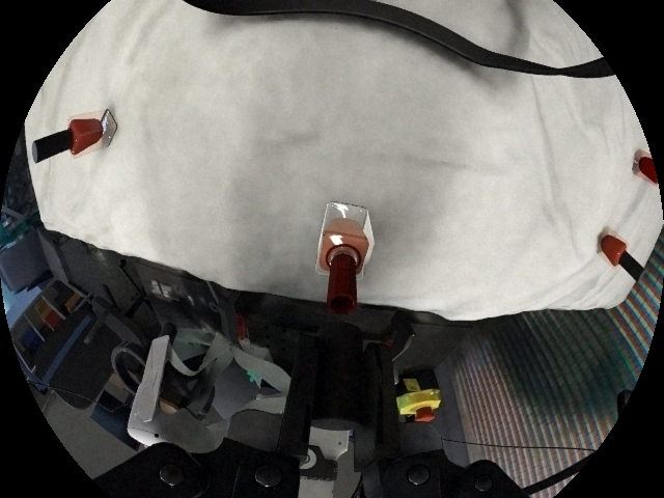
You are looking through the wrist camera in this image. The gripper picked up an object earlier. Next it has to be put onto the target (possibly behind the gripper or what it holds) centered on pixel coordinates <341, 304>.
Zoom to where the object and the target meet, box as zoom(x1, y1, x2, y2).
zoom(240, 230, 470, 460)
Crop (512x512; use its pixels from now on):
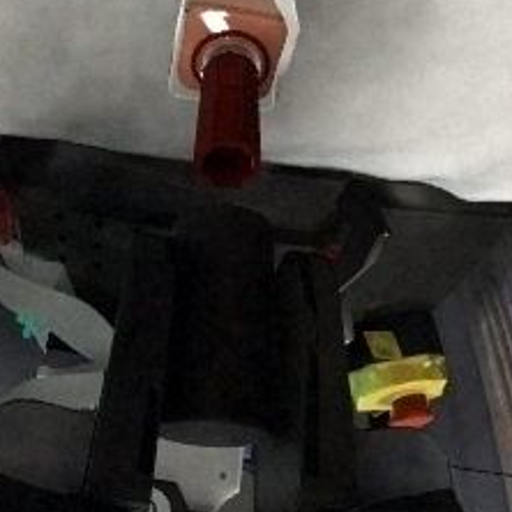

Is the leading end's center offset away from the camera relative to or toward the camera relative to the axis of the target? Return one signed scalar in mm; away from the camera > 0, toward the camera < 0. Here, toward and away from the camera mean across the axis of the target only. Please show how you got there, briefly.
Leading end at (223, 233), target at (227, 165)
Gap along the axis ≈ 11.9 mm
Pushed straight on, it lands at (226, 182)
Its miss has a component of 16.6 px away from the camera
Scale that way ≈ 3.76 px/mm
Offset = 16.6 / 3.76 = 4.4 mm
=> 4.4

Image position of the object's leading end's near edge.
(225, 202)

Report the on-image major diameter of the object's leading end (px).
100 px

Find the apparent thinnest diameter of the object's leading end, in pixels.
58 px

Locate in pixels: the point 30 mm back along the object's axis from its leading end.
(212, 405)

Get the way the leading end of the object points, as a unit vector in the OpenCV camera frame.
[0.07, -0.54, 0.84]

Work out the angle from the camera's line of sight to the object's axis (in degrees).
54 degrees

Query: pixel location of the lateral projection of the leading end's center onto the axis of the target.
(225, 217)

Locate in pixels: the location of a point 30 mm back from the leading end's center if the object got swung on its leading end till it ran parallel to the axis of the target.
(215, 404)
